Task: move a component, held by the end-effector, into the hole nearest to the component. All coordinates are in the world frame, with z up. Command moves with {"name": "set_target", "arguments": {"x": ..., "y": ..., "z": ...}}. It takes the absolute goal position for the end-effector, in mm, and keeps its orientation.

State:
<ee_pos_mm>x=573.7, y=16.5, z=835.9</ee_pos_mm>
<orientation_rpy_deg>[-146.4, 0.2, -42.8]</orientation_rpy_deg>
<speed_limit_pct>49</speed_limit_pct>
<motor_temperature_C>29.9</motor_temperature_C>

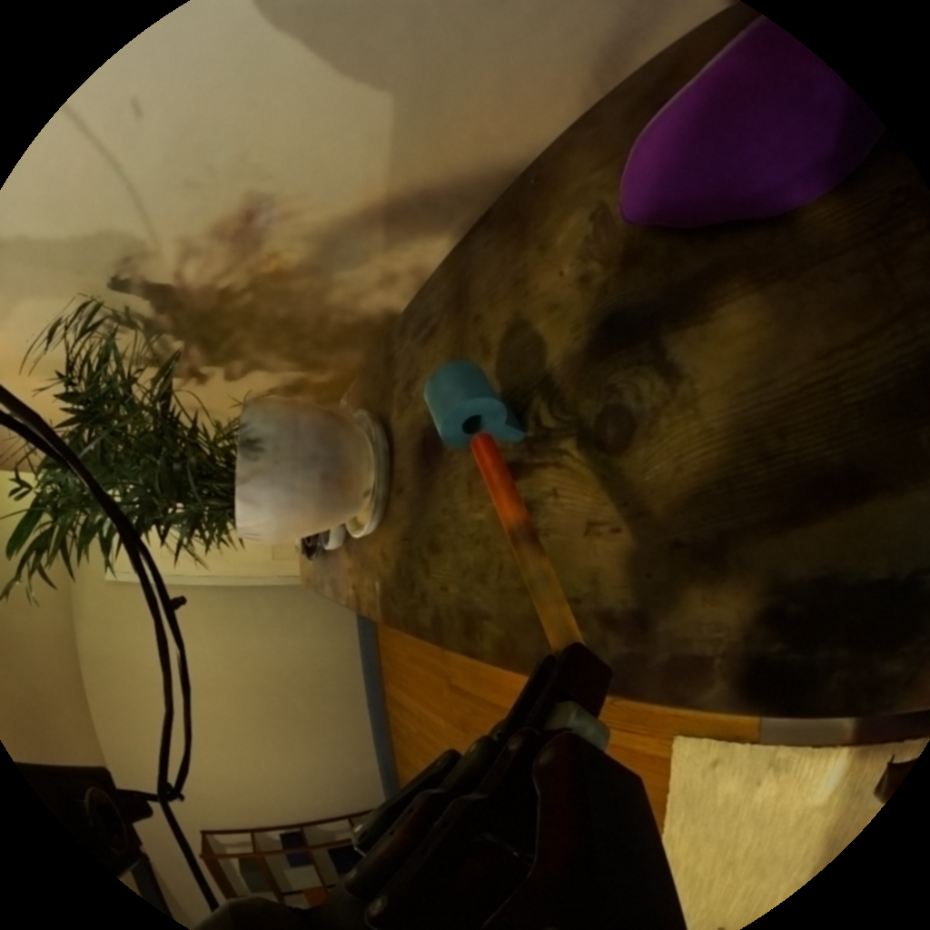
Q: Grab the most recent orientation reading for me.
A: [-146.4, 0.2, -42.8]

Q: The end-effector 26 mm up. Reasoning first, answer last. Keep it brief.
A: Now at x=573.7, y=16.5, z=835.9
Move by x=0.0, y=0.0, z=26.0
x: 573.7 + 0.0 = 573.7
y: 16.5 + 0.0 = 16.5
z: 835.9 + 26.0 = 861.9
So: {"name": "set_target", "arguments": {"x": 573.7, "y": 16.5, "z": 861.9}}
